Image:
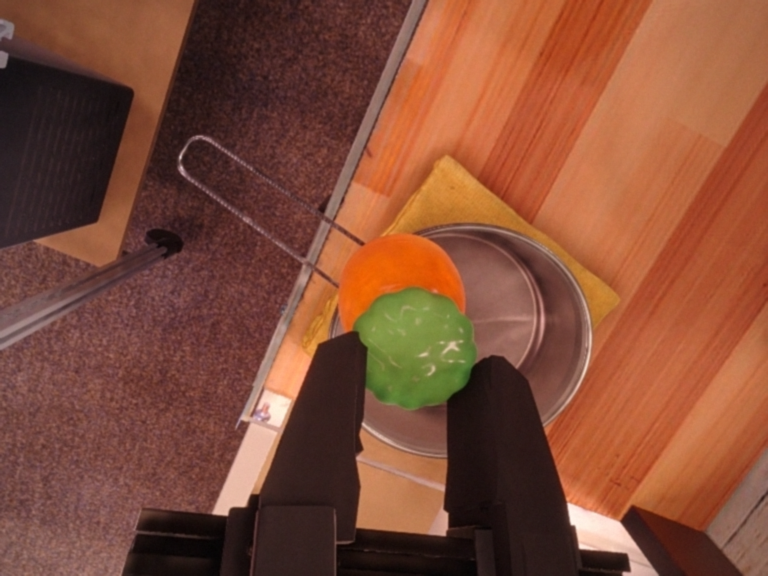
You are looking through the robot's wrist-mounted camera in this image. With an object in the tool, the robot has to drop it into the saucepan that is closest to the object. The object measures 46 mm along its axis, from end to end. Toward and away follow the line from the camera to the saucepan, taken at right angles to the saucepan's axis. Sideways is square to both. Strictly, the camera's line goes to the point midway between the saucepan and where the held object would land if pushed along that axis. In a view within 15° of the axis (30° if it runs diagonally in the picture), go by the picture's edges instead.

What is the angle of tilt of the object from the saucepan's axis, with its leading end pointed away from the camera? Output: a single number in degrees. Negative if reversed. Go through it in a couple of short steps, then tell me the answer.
Leading end at [399, 291]
30 mm back along its center line: [408, 336]
If it were straight, that would be at [407, 326]
The difference has a component of 10.1 px away from the camera
At about 3.7 px/mm, that's 10.1 / 3.7 = 2.7 mm
Its rear end leans asin(2.7 / 30) = 5° that way, so its leading end points toward the camera
=> -5

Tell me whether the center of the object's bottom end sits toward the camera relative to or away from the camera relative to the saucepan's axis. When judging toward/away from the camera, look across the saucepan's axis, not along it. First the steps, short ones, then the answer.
Leading end at [399, 291], saucepan at [460, 352]
Gap along the axis ≈ 18.2 mm
Pushed straight in, it lands at [395, 275]
Its miss has a component of 94.0 px toward the camera
Scale that way ≈ 2.6 px/mm
Offset = 94.0 / 2.6 = 36.2 mm
=> toward
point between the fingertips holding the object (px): [406, 359]
